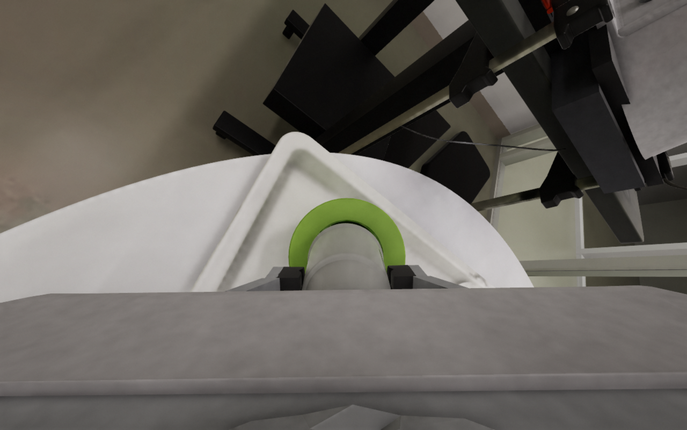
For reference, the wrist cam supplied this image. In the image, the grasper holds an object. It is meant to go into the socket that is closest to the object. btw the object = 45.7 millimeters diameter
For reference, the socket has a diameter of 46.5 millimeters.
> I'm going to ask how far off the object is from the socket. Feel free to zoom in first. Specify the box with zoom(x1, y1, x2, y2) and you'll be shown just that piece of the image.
zoom(290, 170, 430, 310)
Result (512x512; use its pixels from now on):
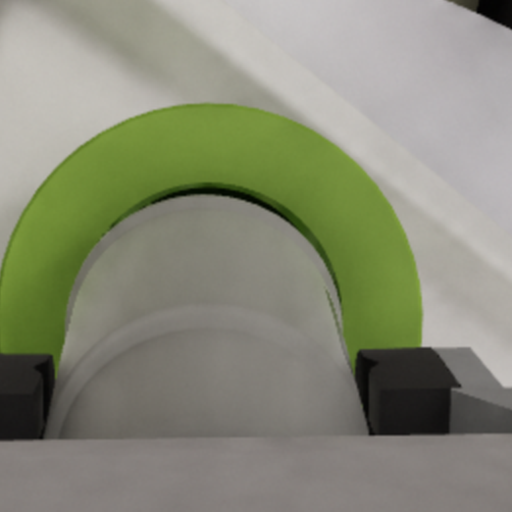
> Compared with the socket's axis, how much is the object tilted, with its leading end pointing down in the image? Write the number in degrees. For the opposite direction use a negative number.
-12.4
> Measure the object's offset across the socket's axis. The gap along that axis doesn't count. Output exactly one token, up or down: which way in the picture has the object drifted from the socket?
down
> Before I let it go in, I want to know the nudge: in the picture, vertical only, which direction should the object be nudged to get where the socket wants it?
Up
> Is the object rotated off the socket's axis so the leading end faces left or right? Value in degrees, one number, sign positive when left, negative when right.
+0.6
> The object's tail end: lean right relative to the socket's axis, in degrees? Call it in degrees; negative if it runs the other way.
+0.6
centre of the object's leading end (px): [203, 328]
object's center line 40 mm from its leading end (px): [205, 428]
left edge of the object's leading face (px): [66, 328]
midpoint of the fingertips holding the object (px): [205, 401]
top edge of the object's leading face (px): [203, 193]
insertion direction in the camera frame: [0.01, 0.06, 1.00]
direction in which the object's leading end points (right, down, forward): [0.00, -0.16, 0.99]
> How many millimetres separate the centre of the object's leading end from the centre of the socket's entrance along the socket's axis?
Unclear from nearly end-on: about 0 to 15 mm. A look from the side would settle it.
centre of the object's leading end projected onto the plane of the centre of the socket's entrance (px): [203, 323]
